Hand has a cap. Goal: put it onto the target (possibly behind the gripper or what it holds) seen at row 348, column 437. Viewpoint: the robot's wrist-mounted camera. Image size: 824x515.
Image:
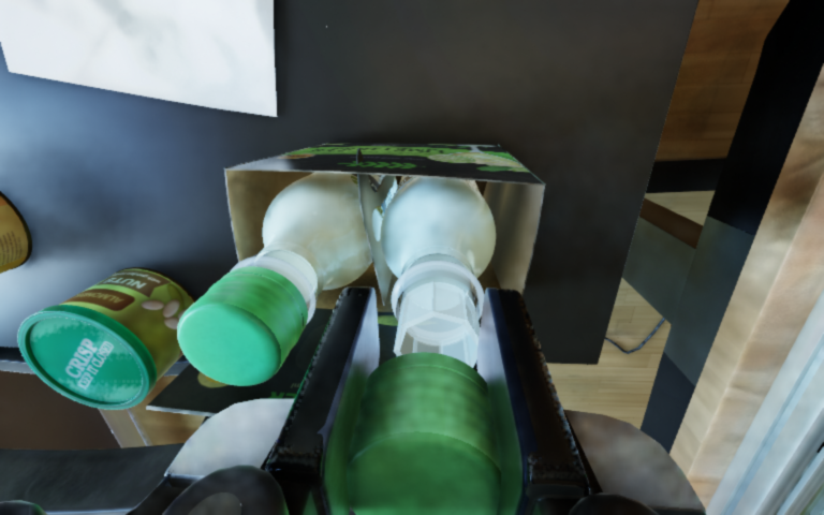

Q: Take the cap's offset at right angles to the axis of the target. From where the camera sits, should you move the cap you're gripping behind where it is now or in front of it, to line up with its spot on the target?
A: In front
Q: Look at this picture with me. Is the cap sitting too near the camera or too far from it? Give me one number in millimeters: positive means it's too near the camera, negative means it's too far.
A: -1.7 mm
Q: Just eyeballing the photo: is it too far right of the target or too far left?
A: It's too far left.
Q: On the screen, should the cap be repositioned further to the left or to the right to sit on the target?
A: It should be repositioned further to the right.
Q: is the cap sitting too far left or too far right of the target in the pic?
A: too far left
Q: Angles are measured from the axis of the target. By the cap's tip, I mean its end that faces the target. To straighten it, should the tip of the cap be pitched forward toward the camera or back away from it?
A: The tip should be pitched forward toward the camera.
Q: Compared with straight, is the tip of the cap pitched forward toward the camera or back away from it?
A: The tip is pitched back away from the camera.
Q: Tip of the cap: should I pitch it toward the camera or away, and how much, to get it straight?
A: Toward, 3°
